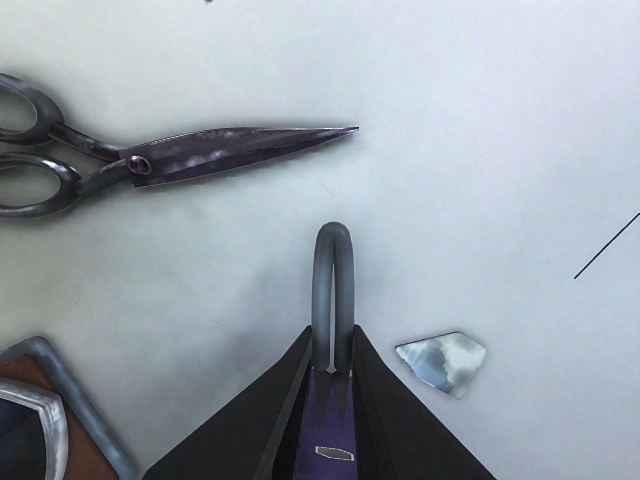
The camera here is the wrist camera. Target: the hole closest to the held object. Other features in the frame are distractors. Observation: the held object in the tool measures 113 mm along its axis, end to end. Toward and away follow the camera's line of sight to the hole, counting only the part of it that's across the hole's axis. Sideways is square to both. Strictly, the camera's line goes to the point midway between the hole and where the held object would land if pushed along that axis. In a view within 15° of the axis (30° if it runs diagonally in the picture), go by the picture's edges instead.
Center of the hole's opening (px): [334, 453]
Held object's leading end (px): [330, 432]
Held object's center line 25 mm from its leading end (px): [331, 392]
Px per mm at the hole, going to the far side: 2.0
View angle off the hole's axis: 38°
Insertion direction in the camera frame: [-0.26, 0.95, 0.20]
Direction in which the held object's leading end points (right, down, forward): [0.00, 0.98, 0.21]
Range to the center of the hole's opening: 15.6 cm
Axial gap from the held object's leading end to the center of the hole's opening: 4.7 mm
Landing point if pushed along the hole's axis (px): [328, 438]

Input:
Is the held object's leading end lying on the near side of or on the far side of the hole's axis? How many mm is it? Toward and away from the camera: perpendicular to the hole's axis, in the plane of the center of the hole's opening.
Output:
Far side, 4.6 mm

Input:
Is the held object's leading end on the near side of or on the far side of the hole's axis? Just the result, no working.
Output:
Far side

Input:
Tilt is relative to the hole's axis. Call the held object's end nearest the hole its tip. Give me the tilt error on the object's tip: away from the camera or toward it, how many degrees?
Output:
Away from the camera, 6°

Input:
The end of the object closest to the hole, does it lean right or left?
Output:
It leans right.

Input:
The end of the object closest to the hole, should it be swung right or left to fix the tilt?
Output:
It should be swung left.

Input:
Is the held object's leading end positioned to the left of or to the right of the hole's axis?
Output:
Left

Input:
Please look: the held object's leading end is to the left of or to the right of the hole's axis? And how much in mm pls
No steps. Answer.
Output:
Left, 5.3 mm
